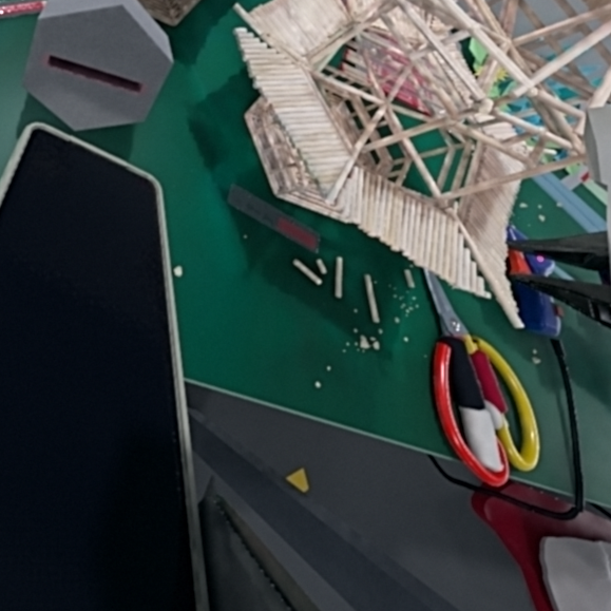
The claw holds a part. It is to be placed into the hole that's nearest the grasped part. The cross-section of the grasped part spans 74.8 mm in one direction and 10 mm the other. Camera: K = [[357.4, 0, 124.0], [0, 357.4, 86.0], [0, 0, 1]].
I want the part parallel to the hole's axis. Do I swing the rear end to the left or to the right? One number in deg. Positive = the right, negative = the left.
1
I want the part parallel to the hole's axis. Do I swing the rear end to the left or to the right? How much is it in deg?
right, 1°
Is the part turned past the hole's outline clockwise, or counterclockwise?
clockwise
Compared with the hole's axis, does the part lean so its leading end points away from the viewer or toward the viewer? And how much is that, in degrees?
away, 6°
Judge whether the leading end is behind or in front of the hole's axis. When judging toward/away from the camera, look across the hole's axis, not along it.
in front
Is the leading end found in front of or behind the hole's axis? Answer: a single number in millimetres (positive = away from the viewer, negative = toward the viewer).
-16.1
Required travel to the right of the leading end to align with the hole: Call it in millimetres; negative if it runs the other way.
-5.2
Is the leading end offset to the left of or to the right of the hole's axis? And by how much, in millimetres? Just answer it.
right, 5.2 mm
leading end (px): [95, 155]
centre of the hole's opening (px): [95, 75]
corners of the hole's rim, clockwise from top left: [49, 54], [143, 83], [138, 94], [46, 66]
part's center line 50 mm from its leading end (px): [83, 237]
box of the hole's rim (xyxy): [46, 54, 143, 94]
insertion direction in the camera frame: [0.00, -0.55, 0.84]
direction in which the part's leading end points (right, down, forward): [0.01, -0.46, 0.89]
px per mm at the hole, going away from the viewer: 1.1
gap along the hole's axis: 102.9 mm
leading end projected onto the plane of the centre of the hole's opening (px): [104, 57]
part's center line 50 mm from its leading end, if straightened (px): [86, 246]
